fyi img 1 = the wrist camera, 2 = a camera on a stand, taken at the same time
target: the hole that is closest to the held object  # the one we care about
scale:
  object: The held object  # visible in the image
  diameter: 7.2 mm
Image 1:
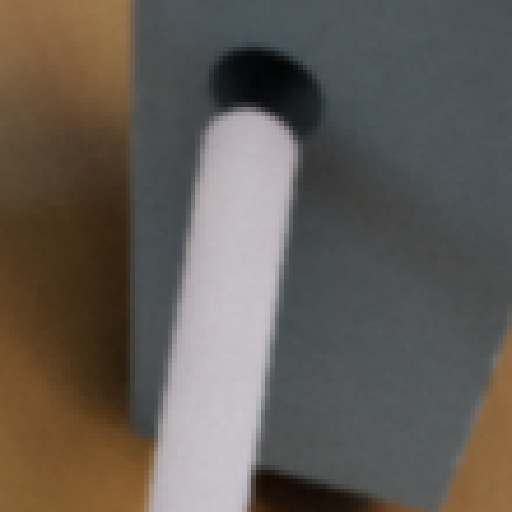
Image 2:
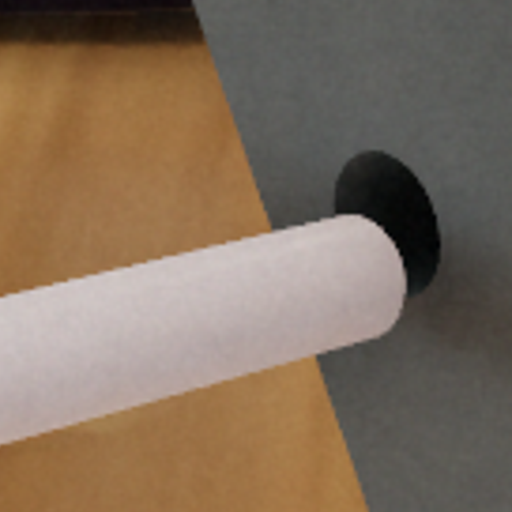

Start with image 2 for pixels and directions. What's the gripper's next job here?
Swing the held object's tail end 4° down in the image and 6° away from the camera, pivoting on its leading end. Shift the held object 2.3 mm up in the image. Then guide it straight in.
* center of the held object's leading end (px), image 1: (251, 143)
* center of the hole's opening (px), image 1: (267, 95)
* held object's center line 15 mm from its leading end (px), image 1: (225, 316)
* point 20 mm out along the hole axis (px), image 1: (203, 337)
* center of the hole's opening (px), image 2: (385, 225)
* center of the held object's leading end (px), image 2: (364, 275)
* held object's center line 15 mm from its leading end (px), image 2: (171, 325)
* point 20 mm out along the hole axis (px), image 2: (113, 324)
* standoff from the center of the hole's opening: 2.3 mm
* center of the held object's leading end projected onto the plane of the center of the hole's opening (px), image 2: (393, 264)
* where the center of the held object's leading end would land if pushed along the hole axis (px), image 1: (258, 115)
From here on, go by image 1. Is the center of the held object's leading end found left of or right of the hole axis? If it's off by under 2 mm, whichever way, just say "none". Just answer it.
none
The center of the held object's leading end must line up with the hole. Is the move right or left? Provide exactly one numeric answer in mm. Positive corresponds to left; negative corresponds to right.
-0.2
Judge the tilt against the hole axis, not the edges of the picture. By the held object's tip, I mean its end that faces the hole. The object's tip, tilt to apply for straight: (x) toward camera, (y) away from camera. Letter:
x
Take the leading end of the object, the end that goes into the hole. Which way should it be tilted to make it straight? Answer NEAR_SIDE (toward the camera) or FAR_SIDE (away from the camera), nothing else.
NEAR_SIDE
